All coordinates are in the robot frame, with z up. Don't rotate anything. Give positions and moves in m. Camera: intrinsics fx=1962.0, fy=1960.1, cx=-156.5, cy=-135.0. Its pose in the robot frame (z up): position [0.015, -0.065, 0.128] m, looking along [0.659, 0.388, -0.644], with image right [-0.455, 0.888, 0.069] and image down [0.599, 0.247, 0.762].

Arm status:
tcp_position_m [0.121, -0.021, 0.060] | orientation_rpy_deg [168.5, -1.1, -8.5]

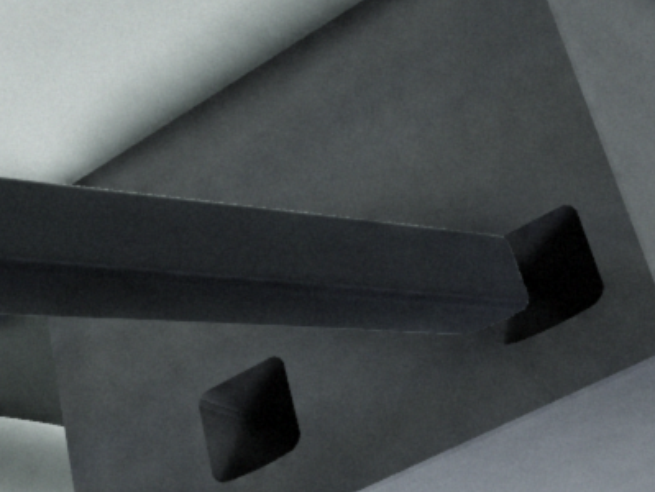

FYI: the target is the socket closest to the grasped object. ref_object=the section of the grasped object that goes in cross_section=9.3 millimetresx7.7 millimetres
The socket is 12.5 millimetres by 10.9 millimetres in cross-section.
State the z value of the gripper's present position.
0.060
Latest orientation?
[168.5, -1.1, -8.5]
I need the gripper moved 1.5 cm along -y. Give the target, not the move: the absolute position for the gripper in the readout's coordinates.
[0.121, -0.036, 0.060]
